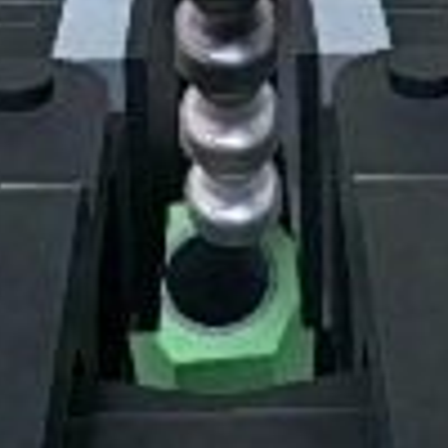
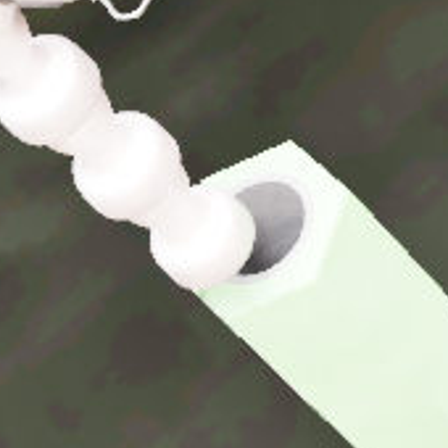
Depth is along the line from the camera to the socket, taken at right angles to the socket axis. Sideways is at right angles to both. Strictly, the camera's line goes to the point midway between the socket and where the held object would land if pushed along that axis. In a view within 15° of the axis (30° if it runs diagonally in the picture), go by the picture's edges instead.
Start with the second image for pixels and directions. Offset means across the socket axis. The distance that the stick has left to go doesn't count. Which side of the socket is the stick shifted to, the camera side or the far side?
The camera side, 3.5 mm.

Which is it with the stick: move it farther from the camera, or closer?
Move it farther from the camera, 3.5 mm.

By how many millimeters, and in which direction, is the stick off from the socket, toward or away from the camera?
3.5 mm toward the camera

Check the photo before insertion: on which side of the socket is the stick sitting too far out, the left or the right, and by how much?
The left, 4.8 mm

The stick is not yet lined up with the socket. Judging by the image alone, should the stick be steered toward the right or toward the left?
Toward the right
